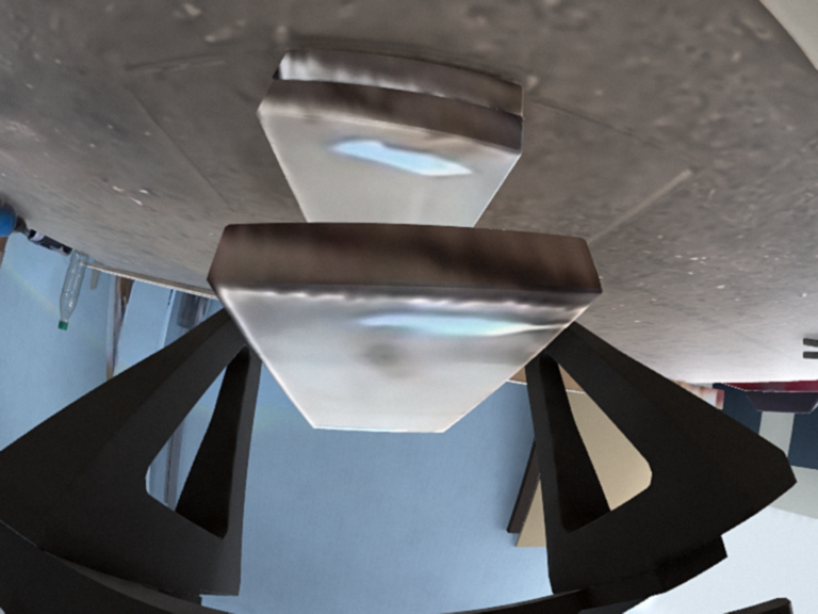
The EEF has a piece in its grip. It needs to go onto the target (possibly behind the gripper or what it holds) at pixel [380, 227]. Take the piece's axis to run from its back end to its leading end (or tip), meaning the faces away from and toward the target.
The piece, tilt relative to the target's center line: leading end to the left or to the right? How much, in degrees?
Left, 9 degrees
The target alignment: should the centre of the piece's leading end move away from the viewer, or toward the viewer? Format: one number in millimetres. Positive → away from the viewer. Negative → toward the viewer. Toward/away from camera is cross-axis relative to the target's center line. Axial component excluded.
17.5
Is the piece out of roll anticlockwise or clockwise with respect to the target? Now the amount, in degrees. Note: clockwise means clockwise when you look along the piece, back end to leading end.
Clockwise, 1 degree
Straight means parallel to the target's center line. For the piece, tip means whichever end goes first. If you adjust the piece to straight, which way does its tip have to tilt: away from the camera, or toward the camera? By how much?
Toward the camera, 21 degrees
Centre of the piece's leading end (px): (386, 361)
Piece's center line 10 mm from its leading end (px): (386, 386)
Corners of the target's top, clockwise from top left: (246, 108), (523, 155), (437, 281), (324, 258)
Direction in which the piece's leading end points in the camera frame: [-0.01, -0.87, 0.49]
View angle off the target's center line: 69 degrees
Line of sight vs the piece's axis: 69 degrees
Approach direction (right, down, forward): [0.19, -0.97, 0.16]
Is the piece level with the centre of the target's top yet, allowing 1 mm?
No
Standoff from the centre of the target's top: 59.1 mm
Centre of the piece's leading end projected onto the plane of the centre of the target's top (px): (416, 219)
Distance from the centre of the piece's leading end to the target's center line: 22.8 mm
